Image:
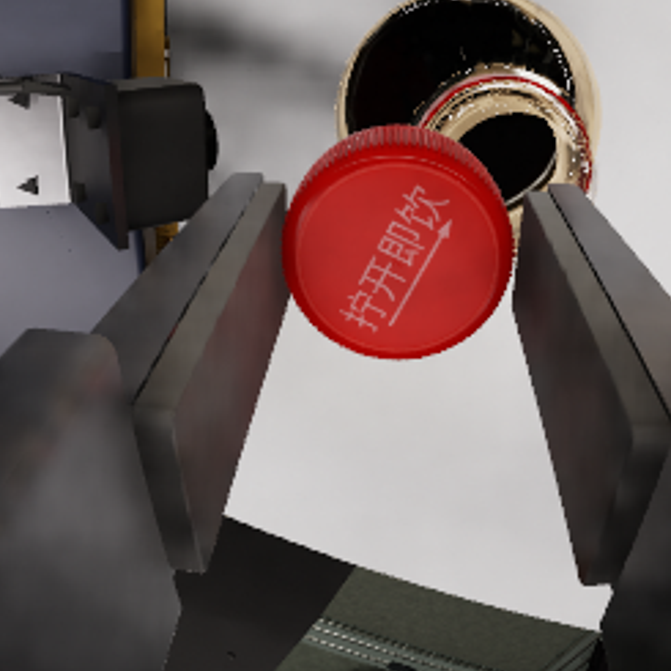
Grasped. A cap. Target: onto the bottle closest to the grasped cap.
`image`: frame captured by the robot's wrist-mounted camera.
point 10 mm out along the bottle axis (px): (528, 206)
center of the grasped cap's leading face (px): (397, 229)
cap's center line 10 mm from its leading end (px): (397, 255)
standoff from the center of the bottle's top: 4.8 mm

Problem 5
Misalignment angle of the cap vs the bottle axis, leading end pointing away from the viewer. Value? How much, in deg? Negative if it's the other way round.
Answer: 0.0
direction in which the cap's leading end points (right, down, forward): [0.04, -0.33, 0.94]

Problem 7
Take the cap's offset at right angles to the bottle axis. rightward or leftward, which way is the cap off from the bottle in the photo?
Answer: leftward

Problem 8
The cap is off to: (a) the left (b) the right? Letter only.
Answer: a
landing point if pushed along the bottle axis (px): (397, 219)
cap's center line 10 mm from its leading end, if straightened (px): (398, 255)

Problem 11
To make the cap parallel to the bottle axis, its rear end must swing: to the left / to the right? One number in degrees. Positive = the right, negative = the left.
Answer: +0.5
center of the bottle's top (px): (515, 186)
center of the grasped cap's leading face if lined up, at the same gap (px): (521, 195)
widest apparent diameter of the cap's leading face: 211 px
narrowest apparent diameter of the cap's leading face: 199 px
